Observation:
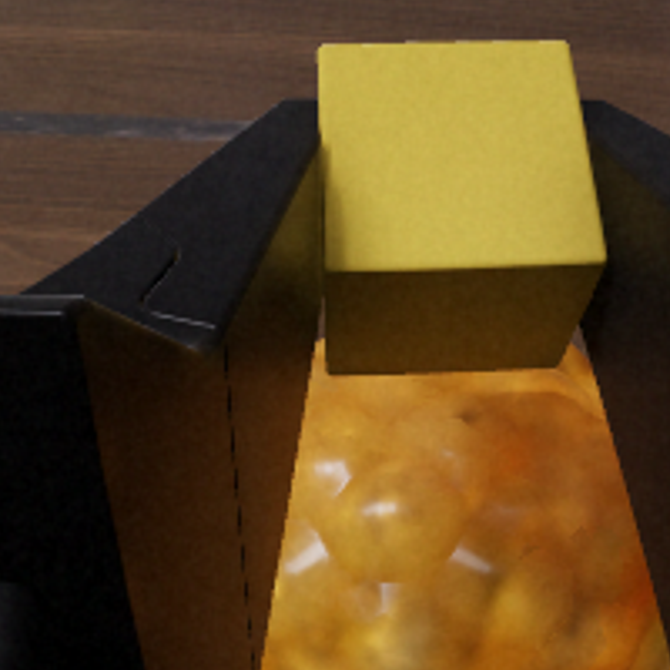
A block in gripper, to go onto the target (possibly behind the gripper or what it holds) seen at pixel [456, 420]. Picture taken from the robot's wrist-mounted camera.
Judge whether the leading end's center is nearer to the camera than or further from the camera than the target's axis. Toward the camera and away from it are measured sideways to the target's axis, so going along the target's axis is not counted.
Nearer
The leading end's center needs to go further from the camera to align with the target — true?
Yes
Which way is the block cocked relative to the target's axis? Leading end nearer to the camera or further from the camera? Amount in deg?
Further, 27 degrees
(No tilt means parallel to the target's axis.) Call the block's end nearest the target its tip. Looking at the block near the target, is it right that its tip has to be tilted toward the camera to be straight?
Yes
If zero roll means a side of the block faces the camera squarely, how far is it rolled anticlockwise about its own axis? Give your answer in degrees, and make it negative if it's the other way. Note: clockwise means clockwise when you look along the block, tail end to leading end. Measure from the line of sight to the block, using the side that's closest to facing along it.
13
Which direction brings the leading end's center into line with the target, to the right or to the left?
Right
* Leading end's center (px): (436, 270)
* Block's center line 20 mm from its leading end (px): (452, 173)
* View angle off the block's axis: 27 degrees
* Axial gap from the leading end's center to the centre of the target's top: 31.3 mm
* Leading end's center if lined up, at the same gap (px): (466, 225)
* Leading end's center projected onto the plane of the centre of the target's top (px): (428, 468)
